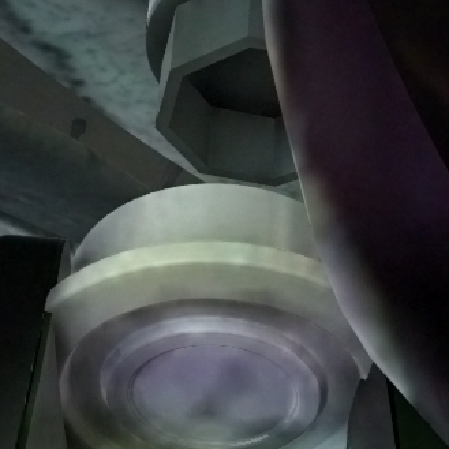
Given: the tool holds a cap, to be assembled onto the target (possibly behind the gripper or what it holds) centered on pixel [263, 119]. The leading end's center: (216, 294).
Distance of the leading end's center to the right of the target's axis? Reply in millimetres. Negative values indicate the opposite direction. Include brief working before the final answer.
Leading end at (216, 294), target at (263, 119)
Gap along the axis ≈ 21.0 mm
Pushed straight on, it lands at (225, 128)
Its miss has a component of 37.2 px left
Scale that way ≈ 9.26 px/mm
Offset = 37.2 / 9.26 = 4.0 mm
Answer: -4.0
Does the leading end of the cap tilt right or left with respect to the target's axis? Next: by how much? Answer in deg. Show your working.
Leading end at (216, 294)
10 mm back along its center line: (213, 376)
If it were straight, that would be at (211, 389)
The difference has a component of 1.8 px right
At about 11.19 px/mm, that's 1.8 / 11.19 = 0.2 mm
Its tail end leans asin(0.2 / 10) = 1° that way, so its leading end points left
Answer: Left, 1°
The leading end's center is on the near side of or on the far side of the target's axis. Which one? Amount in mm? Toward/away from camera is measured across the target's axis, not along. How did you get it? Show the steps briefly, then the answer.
Leading end at (216, 294), target at (263, 119)
Gap along the axis ≈ 21.0 mm
Pushed straight on, it lands at (225, 128)
Its miss has a component of 10.8 px to the far side
Scale that way ≈ 6.2 px/mm
Offset = 10.8 / 6.2 = 1.7 mm
Answer: Far side, 1.7 mm
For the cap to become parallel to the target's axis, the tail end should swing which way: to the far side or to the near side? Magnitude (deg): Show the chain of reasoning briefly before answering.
Leading end at (216, 294)
10 mm back along its center line: (213, 376)
If it were straight, that would be at (211, 389)
The difference has a component of 10.7 px to the near side
At about 4.74 px/mm, that's 10.7 / 4.74 = 2.3 mm
Its tail end leans asin(2.3 / 10) = 13° that way, so its leading end points to the far side
Answer: Far side, 13°
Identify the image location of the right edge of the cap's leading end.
(367, 298)
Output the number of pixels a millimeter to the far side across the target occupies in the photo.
6.3
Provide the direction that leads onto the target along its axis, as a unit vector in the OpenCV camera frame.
[0.06, -0.84, 0.54]
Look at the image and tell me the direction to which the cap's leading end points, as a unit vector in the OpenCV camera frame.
[0.05, -0.70, 0.71]
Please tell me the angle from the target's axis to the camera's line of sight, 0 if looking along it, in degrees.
48°
